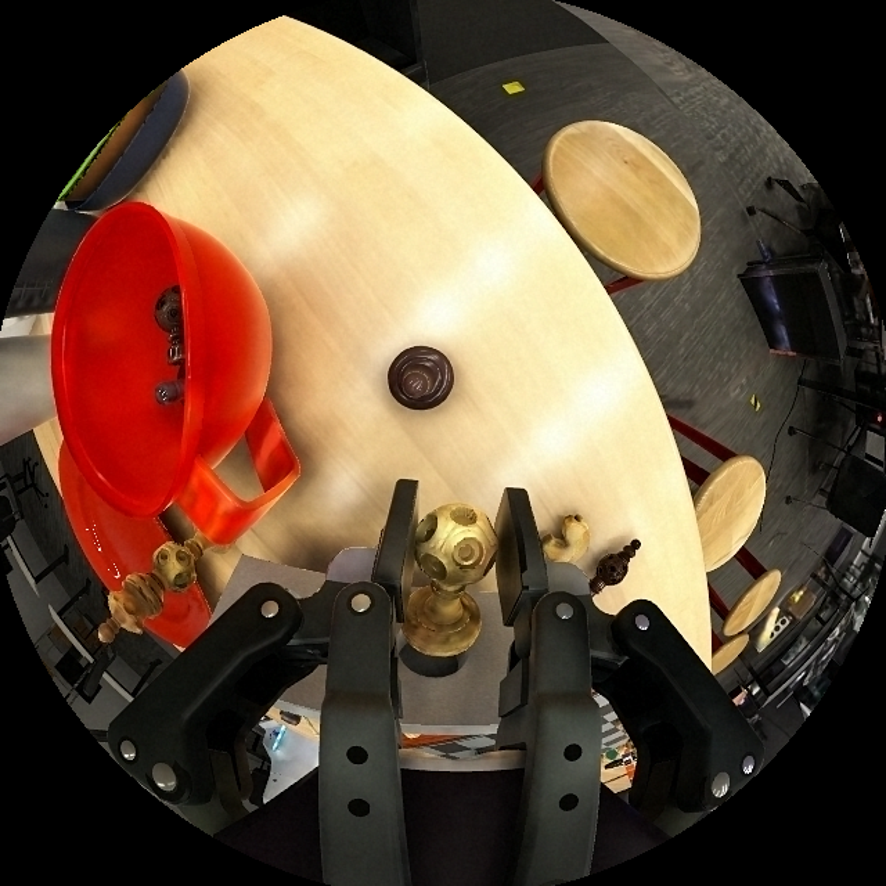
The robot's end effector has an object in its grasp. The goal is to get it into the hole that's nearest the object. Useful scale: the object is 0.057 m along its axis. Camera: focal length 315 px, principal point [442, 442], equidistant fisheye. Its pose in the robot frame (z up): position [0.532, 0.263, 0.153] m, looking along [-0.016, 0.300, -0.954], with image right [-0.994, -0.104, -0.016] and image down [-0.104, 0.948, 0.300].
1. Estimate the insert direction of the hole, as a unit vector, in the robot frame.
[0.04, 0.97, -0.24]
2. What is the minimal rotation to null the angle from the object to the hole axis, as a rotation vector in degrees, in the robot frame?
[-8, 0, -1]
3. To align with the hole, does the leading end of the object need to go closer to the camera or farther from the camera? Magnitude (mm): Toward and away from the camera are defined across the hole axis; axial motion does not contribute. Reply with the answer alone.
closer, 0.4 mm
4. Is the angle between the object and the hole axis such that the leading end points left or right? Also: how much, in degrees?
right, 3 degrees
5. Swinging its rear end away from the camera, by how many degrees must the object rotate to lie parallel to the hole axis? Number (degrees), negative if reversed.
-7
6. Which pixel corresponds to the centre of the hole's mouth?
[434, 642]
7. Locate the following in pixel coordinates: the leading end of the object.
[440, 624]
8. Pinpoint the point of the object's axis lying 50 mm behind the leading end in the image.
[459, 534]
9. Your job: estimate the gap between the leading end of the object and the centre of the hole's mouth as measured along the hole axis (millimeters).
19.6 mm
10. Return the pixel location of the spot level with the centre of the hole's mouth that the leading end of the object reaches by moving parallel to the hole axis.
[434, 642]
